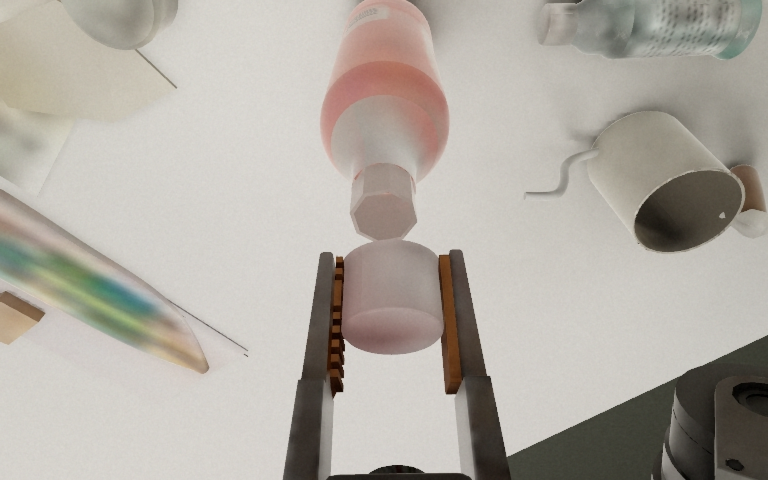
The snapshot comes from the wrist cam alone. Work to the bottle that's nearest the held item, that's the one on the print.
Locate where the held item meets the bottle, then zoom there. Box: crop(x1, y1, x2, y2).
crop(270, 120, 510, 360)
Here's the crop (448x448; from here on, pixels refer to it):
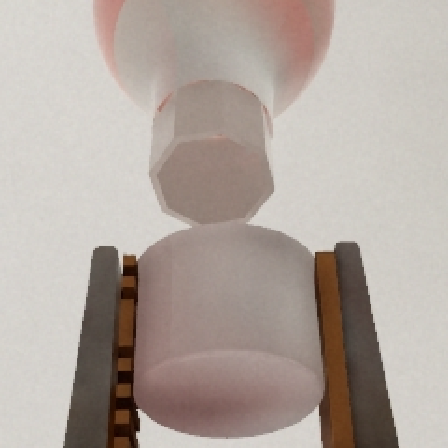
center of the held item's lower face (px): (226, 280)
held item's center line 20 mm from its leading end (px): (228, 386)
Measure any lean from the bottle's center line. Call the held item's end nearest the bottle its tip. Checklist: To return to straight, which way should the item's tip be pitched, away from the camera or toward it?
The tip should be pitched 14° away from the camera.
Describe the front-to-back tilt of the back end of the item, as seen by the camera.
Leaning away from the camera
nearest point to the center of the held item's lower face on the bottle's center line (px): (211, 271)
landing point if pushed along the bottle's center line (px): (224, 190)
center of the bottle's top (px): (212, 181)
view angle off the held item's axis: 56°
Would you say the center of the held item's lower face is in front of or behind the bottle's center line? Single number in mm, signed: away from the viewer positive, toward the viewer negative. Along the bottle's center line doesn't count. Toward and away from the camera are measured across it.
2
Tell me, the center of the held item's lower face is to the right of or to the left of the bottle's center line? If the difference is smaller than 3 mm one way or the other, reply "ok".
ok
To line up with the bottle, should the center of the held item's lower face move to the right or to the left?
left
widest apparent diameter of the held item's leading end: 186 px
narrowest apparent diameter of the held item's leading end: 105 px
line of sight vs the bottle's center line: 36°
